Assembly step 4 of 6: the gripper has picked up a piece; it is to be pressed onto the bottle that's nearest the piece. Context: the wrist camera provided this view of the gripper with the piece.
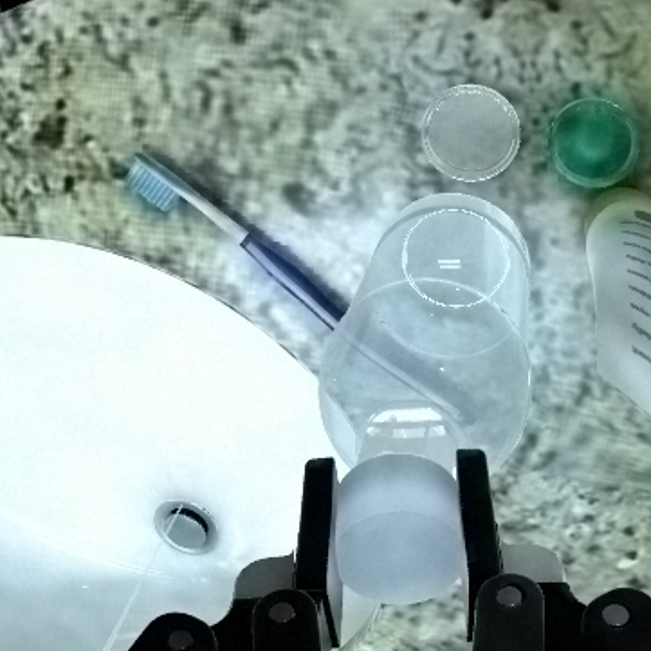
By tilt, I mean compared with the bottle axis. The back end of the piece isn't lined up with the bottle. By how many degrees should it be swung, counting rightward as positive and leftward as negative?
-10°
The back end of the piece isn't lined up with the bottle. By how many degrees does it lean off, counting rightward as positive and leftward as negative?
+10°
